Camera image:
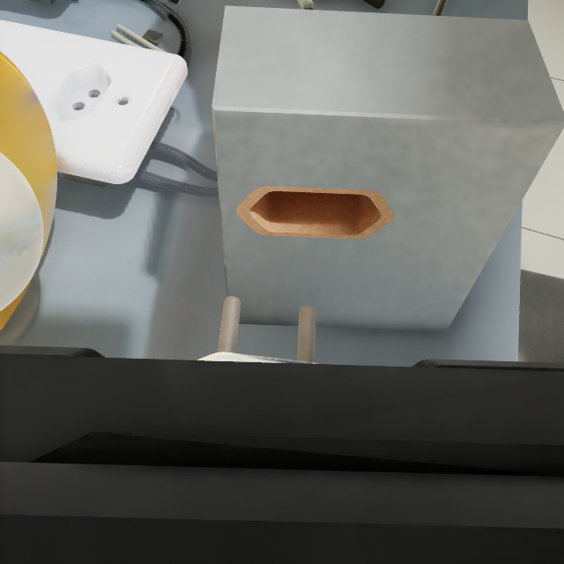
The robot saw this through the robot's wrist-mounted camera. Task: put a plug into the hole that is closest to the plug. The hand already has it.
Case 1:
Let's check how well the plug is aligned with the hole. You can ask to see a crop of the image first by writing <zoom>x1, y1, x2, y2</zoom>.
<zoom>120, 100, 450, 430</zoom>
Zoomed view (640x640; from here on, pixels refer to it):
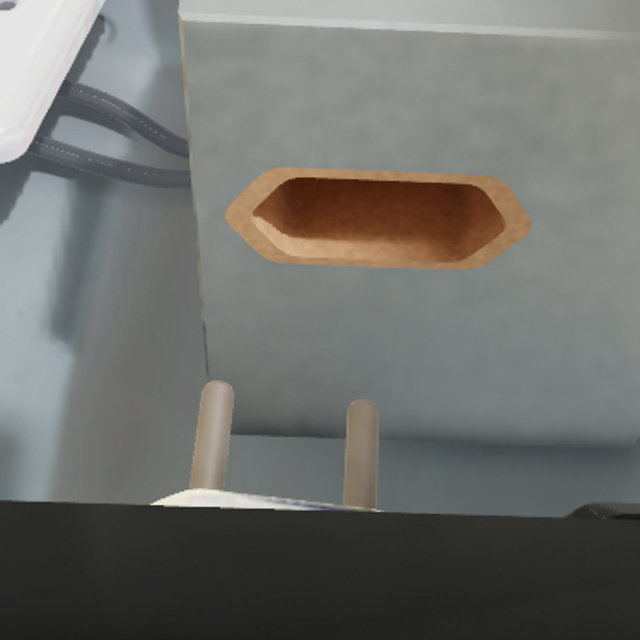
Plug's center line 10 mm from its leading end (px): x=286, y=459
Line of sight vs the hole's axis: 49°
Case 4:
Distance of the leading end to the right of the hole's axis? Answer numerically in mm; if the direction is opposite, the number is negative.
-12.2
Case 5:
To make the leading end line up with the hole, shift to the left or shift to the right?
Right
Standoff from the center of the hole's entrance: 31.2 mm
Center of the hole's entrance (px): x=378, y=221
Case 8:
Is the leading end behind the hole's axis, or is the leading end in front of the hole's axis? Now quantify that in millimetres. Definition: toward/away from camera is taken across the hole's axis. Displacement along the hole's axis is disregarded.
0.6 mm in front
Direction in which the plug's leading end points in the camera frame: [0.05, -0.83, 0.55]
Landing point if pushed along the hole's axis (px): x=298, y=218
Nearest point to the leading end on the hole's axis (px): x=381, y=397
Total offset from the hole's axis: 12.3 mm
